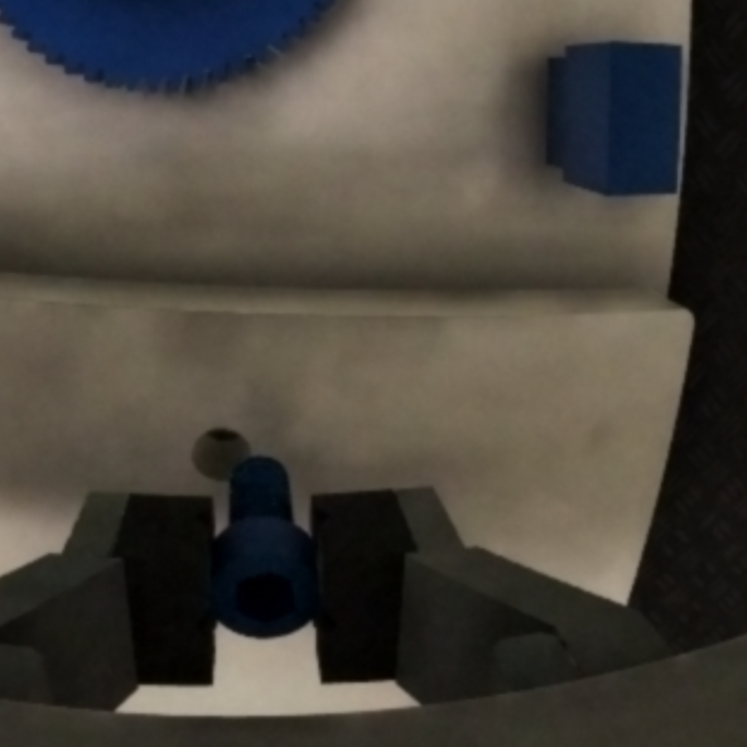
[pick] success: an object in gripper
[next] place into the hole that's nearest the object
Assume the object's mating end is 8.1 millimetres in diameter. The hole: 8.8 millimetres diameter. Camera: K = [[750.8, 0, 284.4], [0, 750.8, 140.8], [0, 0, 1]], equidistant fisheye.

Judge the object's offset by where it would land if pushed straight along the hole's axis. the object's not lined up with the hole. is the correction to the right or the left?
to the left
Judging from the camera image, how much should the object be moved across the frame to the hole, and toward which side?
5.4 mm toward the left
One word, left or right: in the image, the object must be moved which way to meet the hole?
left
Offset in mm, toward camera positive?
0.7 mm
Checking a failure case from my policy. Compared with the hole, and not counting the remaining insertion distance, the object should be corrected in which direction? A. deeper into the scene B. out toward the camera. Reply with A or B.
A
